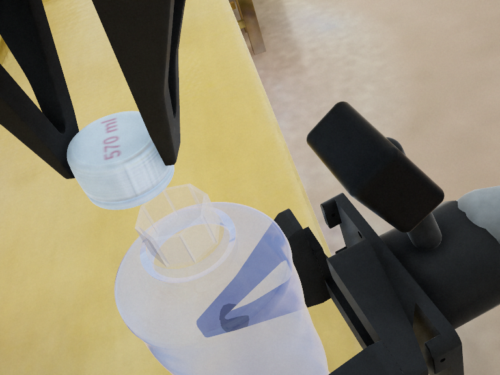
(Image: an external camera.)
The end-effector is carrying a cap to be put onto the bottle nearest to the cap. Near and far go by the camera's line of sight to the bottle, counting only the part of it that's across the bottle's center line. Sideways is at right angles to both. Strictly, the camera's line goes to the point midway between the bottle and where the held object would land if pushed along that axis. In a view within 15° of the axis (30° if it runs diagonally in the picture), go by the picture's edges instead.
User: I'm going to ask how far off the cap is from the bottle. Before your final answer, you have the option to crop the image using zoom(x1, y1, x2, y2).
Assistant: zoom(60, 20, 290, 250)
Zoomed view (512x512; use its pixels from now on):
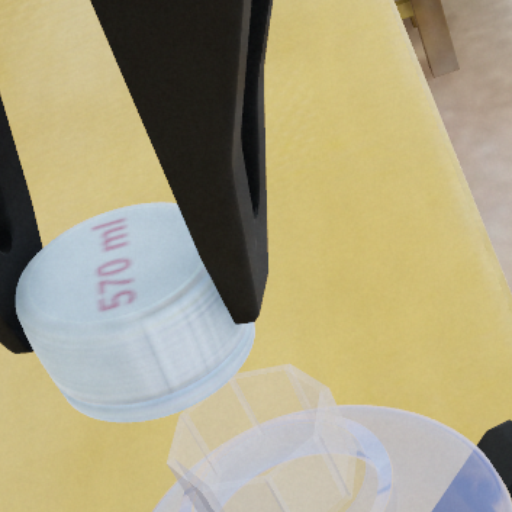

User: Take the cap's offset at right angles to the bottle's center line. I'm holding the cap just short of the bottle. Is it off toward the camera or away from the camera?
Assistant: It's off away from the camera.

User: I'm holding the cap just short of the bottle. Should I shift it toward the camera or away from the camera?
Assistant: I should shift it toward the camera.

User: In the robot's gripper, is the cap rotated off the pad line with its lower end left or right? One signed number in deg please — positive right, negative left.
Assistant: 0
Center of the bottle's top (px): x=247, y=424
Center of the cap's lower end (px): x=158, y=352
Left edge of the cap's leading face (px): x=63, y=395
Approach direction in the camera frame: [0.27, 0.70, 0.66]
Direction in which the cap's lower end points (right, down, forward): [0.17, 0.72, 0.67]
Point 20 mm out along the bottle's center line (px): x=197, y=332
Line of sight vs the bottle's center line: 50°
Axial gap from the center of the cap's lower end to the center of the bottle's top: 10 mm
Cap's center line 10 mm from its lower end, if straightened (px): x=131, y=306
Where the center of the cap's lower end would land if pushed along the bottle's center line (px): x=184, y=396
